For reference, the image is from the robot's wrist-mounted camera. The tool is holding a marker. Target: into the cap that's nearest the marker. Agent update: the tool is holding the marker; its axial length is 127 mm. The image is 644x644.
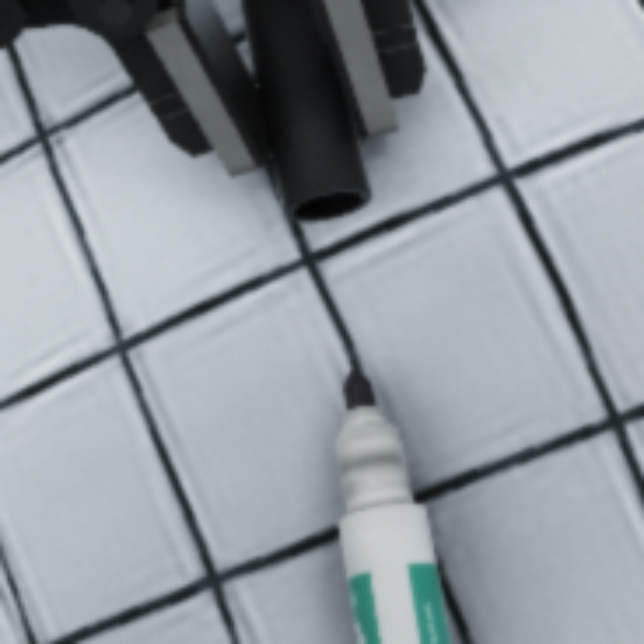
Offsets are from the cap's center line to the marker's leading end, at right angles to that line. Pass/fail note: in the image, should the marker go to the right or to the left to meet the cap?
To the right

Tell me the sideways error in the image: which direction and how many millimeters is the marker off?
Left, 2 mm

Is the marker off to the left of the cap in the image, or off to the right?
It's off to the left.

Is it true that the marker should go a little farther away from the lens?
No

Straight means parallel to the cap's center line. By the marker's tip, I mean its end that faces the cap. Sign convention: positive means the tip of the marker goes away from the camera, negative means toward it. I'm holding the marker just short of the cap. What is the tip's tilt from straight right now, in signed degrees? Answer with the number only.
8
